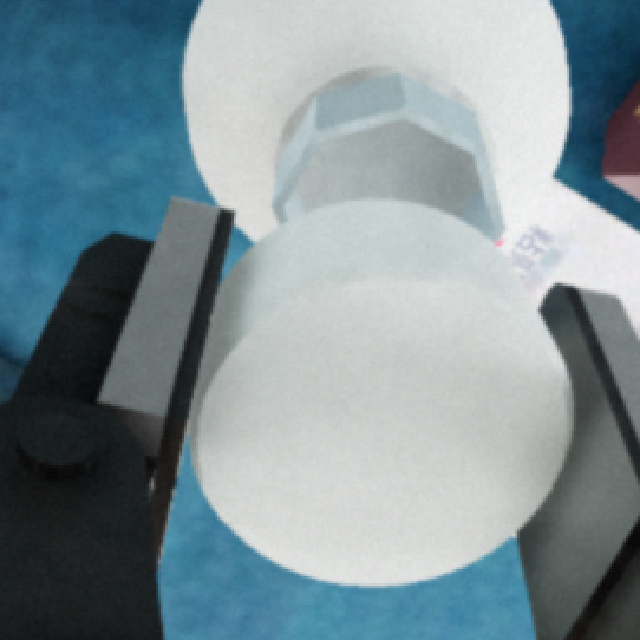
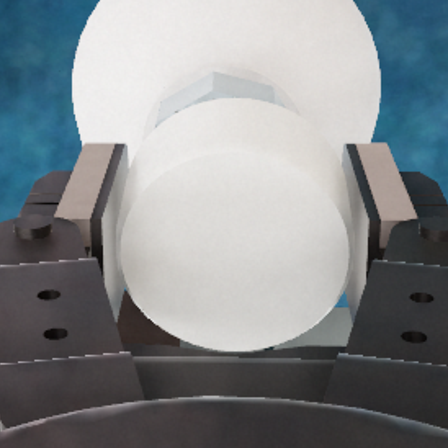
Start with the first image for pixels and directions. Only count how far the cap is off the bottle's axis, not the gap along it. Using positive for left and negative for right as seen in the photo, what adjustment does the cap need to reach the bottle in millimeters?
-3.2 mm

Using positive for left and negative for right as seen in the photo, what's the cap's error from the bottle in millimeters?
+3.2 mm

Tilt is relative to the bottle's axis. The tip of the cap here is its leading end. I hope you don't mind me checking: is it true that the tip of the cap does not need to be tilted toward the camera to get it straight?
No

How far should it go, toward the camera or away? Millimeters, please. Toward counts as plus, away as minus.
+3.1 mm

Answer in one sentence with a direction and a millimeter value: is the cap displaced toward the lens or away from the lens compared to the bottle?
It is displaced 3.1 mm away from the lens.

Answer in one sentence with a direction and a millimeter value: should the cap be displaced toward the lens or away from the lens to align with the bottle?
It should be displaced 3.1 mm toward the lens.

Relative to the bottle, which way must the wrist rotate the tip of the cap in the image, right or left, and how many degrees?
Right, 3 degrees

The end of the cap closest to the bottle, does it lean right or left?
It leans left.
